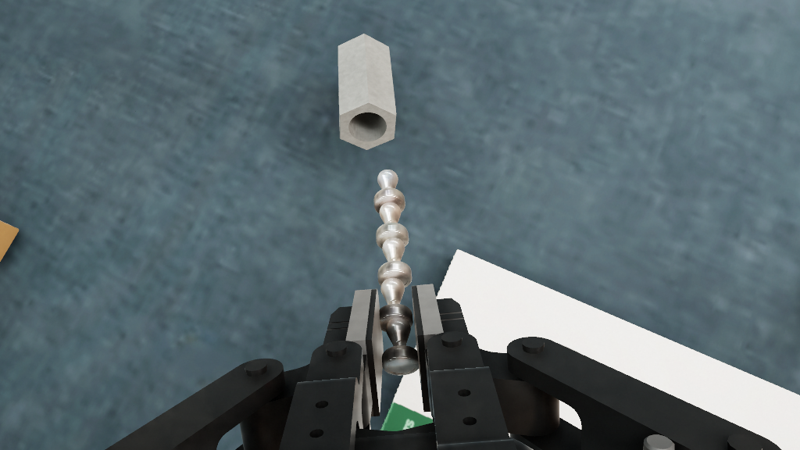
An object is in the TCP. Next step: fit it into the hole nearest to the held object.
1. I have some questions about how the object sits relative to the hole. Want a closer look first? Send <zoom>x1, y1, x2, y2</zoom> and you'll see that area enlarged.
<zoom>290, 60, 490, 260</zoom>
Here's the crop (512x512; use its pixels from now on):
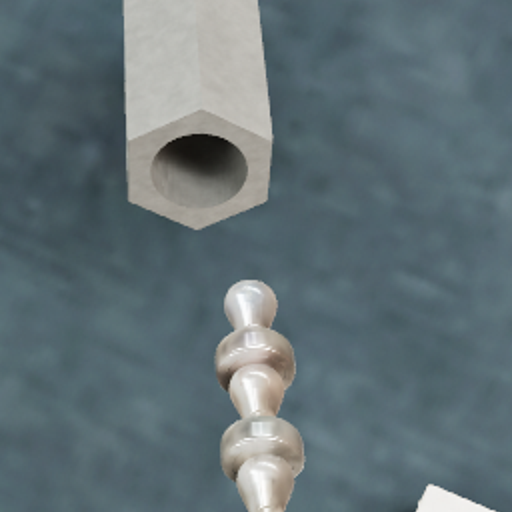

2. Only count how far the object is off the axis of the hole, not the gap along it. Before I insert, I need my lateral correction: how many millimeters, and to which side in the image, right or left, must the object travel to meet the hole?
6.2 mm, left

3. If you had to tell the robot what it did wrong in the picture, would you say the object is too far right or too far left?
I'd say it's too far right.

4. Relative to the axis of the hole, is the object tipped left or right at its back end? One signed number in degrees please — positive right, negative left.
-1

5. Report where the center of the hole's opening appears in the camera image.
(199, 171)

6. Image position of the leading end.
(249, 292)

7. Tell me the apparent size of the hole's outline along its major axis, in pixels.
97 px

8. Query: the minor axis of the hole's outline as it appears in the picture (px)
74 px

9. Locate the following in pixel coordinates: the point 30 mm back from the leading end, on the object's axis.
(261, 453)

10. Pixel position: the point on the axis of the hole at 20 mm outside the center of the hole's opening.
(205, 263)

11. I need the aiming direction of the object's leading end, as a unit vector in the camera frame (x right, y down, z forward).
[-0.06, -0.78, 0.63]

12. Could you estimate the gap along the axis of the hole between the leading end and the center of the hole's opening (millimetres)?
26.5 mm

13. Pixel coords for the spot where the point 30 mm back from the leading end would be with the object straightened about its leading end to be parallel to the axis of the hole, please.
(263, 454)

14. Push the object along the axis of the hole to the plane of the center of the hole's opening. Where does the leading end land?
(238, 169)

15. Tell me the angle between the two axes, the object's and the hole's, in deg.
1 degree
